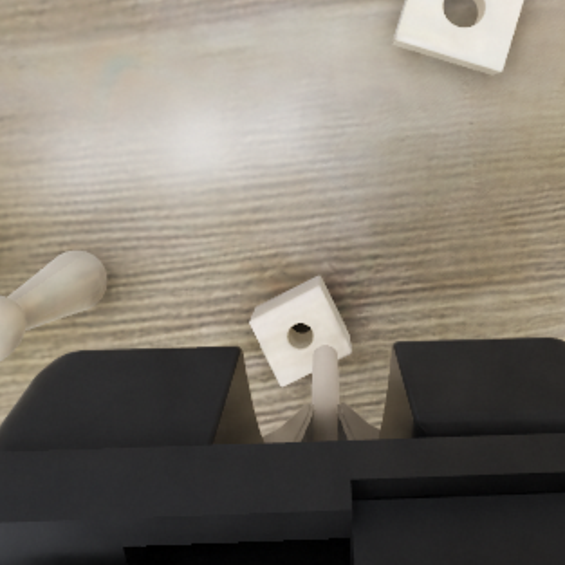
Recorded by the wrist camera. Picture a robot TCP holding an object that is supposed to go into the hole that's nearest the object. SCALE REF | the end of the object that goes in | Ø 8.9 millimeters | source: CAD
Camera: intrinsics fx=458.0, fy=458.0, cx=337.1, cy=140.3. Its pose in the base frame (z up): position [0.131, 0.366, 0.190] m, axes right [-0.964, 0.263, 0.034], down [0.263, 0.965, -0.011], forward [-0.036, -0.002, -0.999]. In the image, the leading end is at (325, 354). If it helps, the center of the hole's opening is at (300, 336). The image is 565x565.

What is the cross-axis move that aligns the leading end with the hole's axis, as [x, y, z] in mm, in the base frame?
[8.5, -4.1, 0.0]
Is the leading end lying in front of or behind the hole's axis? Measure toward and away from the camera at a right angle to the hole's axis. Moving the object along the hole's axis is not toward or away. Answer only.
behind
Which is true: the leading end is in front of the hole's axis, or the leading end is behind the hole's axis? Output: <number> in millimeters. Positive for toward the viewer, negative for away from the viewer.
-1.3
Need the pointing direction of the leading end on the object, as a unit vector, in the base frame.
[-0.11, -0.35, -0.93]
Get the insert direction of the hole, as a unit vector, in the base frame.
[0.00, 0.00, -1.00]
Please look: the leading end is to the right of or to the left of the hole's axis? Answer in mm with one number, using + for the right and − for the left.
9.3
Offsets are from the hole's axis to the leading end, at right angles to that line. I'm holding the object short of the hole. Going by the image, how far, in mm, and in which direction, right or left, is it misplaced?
9.3 mm, right
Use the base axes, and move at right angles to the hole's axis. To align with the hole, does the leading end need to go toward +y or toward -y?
-y
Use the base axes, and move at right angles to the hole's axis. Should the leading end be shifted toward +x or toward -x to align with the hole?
+x
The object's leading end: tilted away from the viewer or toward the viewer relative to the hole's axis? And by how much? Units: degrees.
22 deg toward
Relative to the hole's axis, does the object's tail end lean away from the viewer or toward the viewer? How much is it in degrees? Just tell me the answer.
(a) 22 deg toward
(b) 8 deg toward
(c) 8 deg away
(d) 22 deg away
d
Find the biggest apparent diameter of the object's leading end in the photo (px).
25
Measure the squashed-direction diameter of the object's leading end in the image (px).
19
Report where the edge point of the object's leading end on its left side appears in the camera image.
(312, 353)
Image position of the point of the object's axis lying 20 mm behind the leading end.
(325, 404)
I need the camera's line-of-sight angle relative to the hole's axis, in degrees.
23
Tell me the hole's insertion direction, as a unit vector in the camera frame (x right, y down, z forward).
[-0.03, 0.01, 1.00]
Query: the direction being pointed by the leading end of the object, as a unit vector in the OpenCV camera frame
[-0.02, -0.36, 0.93]
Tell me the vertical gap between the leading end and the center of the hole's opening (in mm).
11.1
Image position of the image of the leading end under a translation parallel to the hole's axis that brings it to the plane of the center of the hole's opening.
(325, 340)
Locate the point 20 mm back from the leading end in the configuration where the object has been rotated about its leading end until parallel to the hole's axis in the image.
(325, 383)
